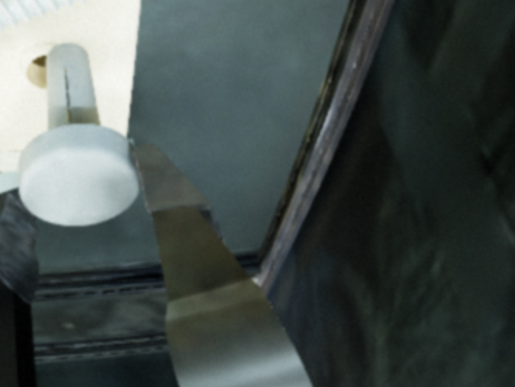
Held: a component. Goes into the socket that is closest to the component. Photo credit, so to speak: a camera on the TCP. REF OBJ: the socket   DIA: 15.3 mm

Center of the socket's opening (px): [49, 72]
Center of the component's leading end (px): [67, 59]
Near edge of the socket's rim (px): [47, 54]
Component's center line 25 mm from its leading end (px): [72, 112]

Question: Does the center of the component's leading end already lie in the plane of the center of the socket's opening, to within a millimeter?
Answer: Yes
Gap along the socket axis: 0.7 mm
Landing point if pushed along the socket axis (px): [67, 57]
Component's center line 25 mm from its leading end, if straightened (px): [73, 113]

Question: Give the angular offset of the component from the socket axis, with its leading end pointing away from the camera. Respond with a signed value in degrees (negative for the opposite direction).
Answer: +1

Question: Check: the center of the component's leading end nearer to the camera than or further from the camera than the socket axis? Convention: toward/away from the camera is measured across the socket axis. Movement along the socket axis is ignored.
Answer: Nearer

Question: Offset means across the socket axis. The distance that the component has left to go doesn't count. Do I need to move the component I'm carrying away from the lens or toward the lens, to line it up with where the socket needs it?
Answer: I need to move it away from the lens.

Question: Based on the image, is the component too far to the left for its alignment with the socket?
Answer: No

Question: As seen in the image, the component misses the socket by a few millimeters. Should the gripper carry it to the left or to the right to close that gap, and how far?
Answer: To the left, 6.3 mm
